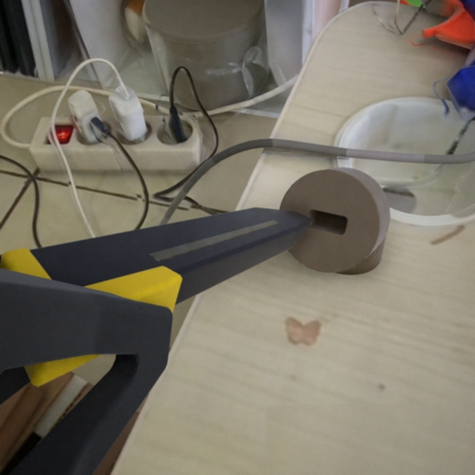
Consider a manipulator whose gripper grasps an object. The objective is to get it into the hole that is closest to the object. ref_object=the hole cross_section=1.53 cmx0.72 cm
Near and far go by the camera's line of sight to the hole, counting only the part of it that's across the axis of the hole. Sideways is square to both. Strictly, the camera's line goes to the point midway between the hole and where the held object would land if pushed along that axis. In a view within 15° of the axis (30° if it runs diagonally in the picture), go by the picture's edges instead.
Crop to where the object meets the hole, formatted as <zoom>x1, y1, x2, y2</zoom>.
<zoom>250, 140, 380, 270</zoom>
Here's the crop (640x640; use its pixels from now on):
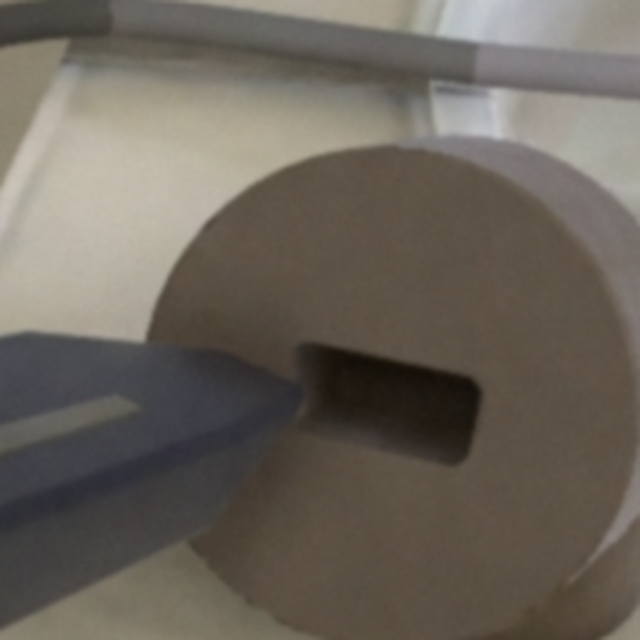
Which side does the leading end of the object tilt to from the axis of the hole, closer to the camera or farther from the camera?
closer
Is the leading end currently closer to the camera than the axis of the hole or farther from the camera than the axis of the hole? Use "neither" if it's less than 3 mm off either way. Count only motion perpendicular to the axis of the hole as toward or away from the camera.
farther
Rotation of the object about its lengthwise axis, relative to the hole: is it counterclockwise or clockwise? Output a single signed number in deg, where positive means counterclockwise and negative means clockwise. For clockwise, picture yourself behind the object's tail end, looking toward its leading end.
-10
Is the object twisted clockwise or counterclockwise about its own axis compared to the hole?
clockwise
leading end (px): [258, 383]
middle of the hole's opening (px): [379, 403]
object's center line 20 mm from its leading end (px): [148, 419]
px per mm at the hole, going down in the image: 12.8
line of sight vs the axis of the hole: 17°
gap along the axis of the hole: 2.1 mm
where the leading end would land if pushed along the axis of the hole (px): [266, 380]
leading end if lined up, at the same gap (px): [372, 407]
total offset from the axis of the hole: 9.3 mm
